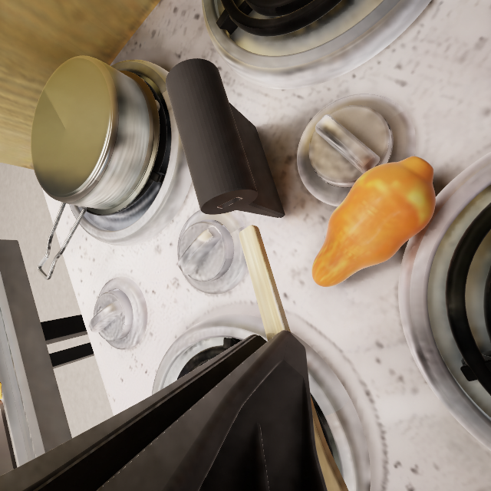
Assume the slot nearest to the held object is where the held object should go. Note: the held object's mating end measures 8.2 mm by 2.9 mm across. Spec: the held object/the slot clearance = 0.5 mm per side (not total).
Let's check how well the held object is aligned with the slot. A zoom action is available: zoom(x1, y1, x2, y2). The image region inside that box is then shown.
zoom(170, 160, 310, 300)
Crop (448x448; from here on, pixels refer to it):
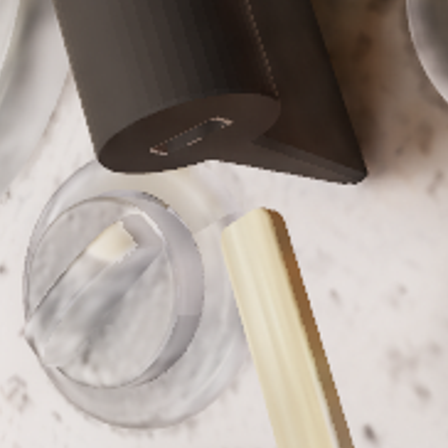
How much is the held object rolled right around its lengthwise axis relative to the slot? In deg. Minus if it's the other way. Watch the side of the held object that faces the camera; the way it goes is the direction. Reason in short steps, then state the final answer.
Across its leading end, its midline runs from (223, 236) to (271, 204)
Matched to the slot, that would run from (220, 235) to (275, 205)
So it's rolled about 10° left
Answer: -10
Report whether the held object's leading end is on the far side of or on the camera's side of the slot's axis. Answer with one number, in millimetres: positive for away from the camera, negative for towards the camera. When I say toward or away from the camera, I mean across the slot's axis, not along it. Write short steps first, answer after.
Leading end at (247, 220), slot at (190, 136)
Gap along the axis ≈ 11.9 mm
Pushed straight in, it lands at (218, 127)
Its miss has a component of 0.1 px towards the camera
Scale that way ≈ 2.76 px/mm
Offset = 0.1 / 2.76 = 0.0 mm
Answer: 0.0
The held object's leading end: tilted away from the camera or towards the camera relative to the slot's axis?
Away
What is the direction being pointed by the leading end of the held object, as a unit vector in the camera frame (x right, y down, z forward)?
[-0.25, -0.89, 0.38]
